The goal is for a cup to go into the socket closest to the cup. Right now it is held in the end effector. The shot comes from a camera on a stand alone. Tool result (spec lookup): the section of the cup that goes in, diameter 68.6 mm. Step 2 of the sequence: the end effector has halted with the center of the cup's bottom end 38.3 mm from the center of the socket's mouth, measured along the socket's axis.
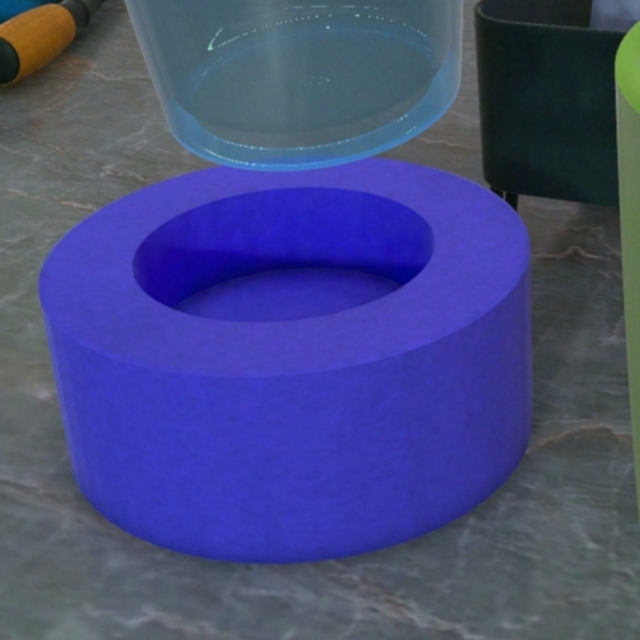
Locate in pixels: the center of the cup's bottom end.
(313, 97)
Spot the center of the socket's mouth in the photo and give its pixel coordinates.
(283, 248)
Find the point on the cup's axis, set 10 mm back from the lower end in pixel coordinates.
(307, 55)
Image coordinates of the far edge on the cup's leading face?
(305, 34)
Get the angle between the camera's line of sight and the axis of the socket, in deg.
64
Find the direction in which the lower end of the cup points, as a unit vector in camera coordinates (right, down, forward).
[0.14, 0.80, 0.58]
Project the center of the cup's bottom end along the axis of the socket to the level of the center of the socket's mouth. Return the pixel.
(326, 256)
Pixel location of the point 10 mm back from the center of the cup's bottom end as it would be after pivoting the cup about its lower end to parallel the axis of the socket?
(309, 53)
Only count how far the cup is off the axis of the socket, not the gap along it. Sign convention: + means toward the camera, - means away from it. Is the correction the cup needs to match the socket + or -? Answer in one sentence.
The correction is -.
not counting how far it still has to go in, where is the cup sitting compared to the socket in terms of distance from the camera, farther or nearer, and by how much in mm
nearer, 6 mm
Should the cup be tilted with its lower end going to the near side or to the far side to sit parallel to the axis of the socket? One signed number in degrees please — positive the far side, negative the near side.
-7
